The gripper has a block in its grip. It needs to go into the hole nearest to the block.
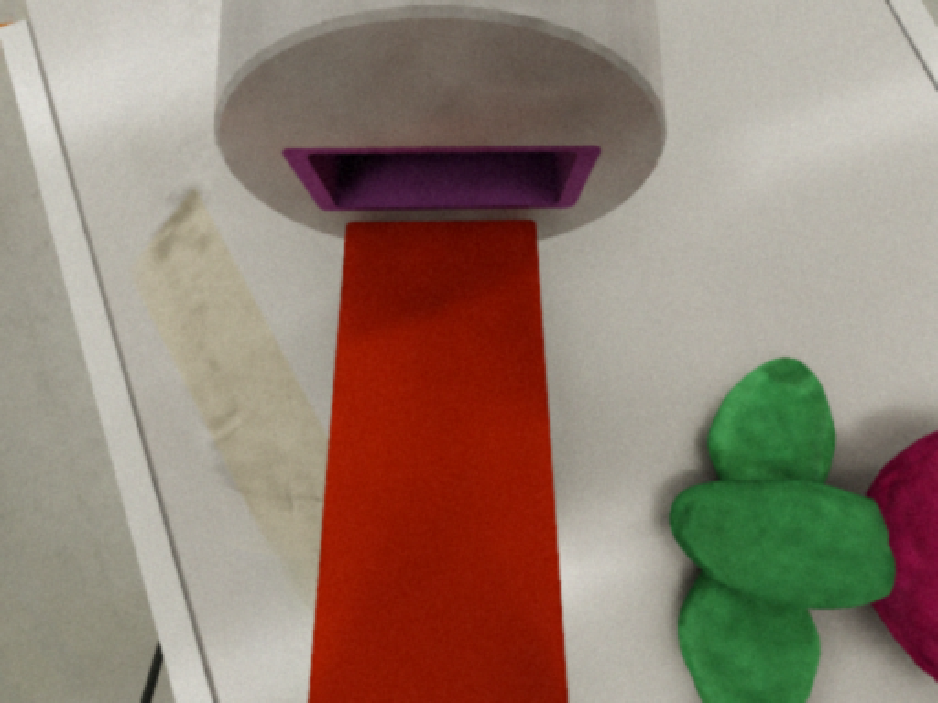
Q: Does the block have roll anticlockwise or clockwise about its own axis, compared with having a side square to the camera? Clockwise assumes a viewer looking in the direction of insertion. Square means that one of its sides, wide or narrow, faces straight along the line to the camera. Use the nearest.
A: anticlockwise
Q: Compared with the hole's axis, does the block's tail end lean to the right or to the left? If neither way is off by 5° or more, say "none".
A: none
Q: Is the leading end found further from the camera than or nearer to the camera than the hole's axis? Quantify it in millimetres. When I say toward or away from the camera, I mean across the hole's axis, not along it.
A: 14.7 mm further
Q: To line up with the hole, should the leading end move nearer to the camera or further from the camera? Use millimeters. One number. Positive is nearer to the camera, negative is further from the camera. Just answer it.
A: 14.7
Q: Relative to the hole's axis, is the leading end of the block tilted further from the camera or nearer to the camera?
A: further
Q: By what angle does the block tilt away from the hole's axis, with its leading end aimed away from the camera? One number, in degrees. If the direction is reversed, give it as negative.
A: 11
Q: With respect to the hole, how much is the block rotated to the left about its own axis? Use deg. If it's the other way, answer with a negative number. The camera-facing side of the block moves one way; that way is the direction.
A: 1
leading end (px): [443, 237]
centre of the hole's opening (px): [445, 182]
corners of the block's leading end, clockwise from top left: [345, 219], [537, 216], [529, 253], [360, 256]
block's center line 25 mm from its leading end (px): [442, 386]
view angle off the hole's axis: 63°
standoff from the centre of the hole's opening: 2.0 mm
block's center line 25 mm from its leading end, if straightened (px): [444, 391]
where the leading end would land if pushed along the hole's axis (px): [442, 225]
